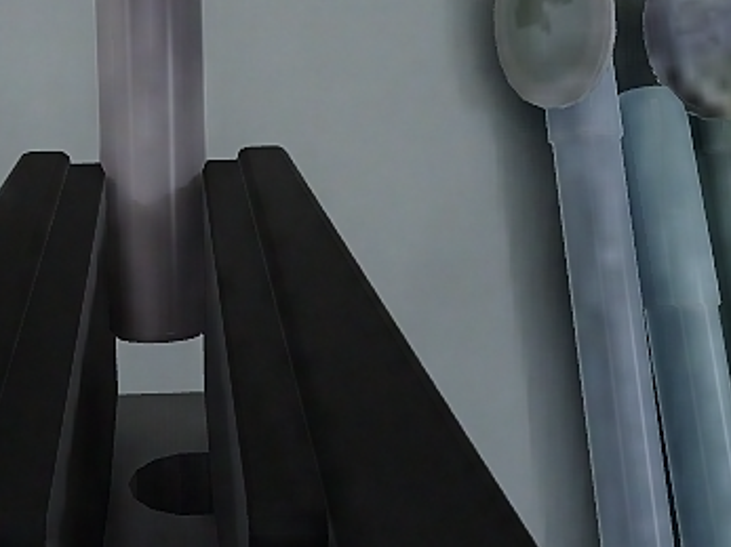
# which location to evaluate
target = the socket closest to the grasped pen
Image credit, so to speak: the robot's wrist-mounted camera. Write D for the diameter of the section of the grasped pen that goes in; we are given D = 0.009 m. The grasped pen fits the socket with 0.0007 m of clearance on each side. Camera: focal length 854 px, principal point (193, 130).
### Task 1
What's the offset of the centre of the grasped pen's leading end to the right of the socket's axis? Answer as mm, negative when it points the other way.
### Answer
-2.5

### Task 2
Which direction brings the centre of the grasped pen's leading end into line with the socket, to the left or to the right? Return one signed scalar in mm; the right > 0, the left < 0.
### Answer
+2.5

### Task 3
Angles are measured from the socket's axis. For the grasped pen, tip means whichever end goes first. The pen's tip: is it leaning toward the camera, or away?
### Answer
toward

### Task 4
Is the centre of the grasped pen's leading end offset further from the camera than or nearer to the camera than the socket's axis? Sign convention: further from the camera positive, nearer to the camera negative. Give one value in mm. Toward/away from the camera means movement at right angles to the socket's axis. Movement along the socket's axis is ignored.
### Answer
+4.7

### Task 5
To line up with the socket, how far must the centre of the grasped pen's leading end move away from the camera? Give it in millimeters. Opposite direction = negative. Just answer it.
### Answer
-4.7
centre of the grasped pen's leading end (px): (159, 334)
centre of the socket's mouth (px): (194, 481)
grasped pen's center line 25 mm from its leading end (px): (149, 31)
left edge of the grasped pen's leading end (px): (105, 336)
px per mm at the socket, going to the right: 12.9
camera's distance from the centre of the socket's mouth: 7.1 cm
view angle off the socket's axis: 63.9°
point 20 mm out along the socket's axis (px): (188, 226)
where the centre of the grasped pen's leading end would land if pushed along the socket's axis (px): (162, 455)
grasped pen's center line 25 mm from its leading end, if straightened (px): (150, 27)
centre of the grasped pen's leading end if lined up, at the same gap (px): (191, 351)
